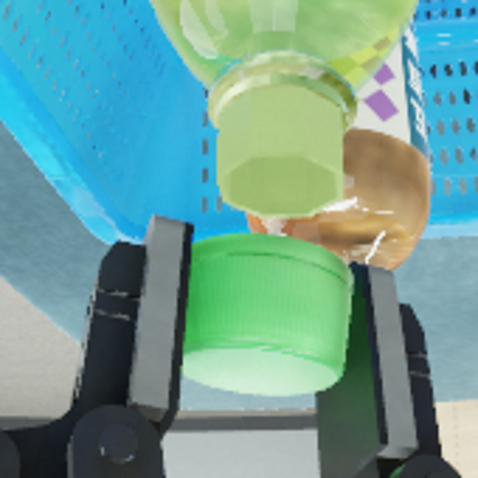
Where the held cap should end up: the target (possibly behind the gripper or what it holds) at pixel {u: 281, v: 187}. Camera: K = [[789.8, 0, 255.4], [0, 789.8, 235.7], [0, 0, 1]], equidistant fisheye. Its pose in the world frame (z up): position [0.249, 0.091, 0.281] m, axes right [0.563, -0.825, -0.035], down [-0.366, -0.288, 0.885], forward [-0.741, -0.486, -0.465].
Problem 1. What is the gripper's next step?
Tilt the held cap's rear end 3° to the right, pivoting on its leading end. Move the held cap 3 mm to the right and 2 mm further from the camera. Then slide it straight on.
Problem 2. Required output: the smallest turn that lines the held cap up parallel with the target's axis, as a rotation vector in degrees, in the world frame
[2, 3, 0]
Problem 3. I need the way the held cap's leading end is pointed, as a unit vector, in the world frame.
[0.05, -0.04, -1.00]
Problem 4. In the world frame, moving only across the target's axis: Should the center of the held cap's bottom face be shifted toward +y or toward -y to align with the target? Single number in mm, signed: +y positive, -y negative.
-3
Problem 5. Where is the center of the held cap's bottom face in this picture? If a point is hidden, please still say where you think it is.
(264, 272)
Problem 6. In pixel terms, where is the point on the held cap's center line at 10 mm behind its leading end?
(259, 326)
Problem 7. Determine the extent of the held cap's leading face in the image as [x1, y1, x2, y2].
[177, 231, 352, 305]
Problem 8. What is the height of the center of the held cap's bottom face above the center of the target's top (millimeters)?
19
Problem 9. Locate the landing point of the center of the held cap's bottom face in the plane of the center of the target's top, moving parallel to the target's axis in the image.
(267, 181)
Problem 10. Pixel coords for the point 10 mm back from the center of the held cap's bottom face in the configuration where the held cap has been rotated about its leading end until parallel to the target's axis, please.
(262, 325)
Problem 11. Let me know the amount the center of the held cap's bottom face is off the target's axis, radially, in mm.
3
